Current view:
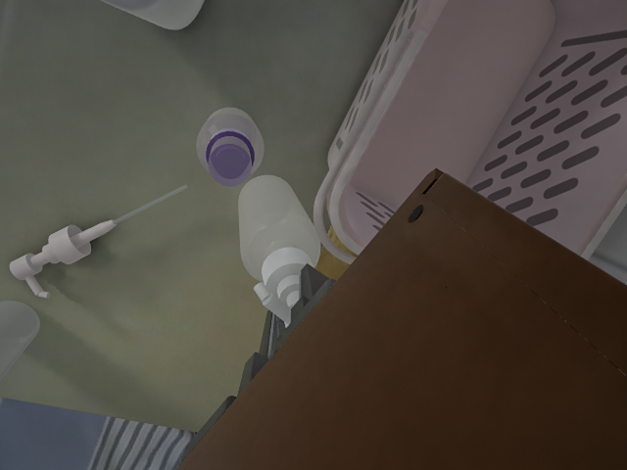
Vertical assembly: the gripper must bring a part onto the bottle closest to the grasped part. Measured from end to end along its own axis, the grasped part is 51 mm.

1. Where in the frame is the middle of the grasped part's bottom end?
(286, 268)
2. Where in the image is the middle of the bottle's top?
(283, 258)
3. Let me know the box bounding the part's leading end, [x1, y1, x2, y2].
[261, 246, 311, 290]
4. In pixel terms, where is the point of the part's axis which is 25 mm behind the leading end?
(295, 297)
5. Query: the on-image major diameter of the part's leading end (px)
51 px
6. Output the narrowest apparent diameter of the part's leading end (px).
43 px
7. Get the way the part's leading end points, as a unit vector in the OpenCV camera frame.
[-0.20, -0.43, 0.88]
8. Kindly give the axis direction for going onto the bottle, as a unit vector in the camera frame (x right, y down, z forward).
[-0.18, -0.32, 0.93]
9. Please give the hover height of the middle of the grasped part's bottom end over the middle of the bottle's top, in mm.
18.4 mm
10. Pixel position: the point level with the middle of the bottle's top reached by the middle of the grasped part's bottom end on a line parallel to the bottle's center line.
(282, 255)
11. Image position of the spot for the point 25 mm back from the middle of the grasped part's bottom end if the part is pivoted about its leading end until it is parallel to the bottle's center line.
(293, 291)
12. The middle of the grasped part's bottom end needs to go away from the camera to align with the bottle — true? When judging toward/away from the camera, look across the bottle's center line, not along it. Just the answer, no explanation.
Yes
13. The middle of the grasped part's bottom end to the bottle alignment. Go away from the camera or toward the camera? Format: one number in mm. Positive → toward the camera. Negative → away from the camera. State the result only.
-1.9
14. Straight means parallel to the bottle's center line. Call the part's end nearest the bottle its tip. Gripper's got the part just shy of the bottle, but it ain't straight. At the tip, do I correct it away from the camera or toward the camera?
Away
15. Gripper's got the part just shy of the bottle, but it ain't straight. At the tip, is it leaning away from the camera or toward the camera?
Toward
